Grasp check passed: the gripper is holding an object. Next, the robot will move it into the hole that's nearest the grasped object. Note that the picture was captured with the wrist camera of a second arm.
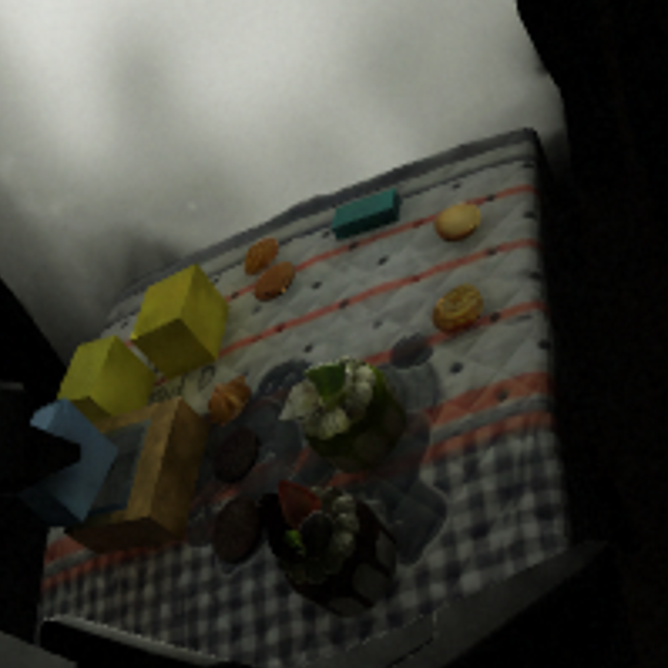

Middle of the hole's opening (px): (110, 469)
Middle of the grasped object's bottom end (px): (84, 490)
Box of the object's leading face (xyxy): [53, 450, 119, 529]
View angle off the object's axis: 72°
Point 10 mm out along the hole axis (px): (101, 462)

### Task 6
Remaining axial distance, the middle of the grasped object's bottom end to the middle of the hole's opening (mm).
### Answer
Hard to tell from this far: probably 0 to 38 mm. A closer look would help.
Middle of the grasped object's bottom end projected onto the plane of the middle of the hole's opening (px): (98, 499)

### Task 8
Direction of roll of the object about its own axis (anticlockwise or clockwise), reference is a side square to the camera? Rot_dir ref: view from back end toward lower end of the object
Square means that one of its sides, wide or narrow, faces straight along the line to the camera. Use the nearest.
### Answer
Anticlockwise

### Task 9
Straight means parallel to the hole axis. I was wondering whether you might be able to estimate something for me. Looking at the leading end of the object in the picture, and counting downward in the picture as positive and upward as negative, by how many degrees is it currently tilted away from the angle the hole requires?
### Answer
+5°

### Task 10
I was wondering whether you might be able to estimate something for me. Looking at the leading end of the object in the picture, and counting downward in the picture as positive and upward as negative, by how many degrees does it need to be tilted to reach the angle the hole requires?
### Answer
-5°

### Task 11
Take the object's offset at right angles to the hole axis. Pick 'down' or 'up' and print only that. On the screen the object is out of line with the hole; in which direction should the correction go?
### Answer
up

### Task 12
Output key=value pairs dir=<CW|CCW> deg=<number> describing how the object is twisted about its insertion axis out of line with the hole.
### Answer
dir=CW deg=7

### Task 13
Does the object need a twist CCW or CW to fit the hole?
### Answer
It needs a 7° twist CCW.

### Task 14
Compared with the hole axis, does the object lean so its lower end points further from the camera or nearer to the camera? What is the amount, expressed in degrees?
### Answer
Nearer, 12°

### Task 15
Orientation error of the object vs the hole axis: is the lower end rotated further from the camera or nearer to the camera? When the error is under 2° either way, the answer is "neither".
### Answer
Nearer
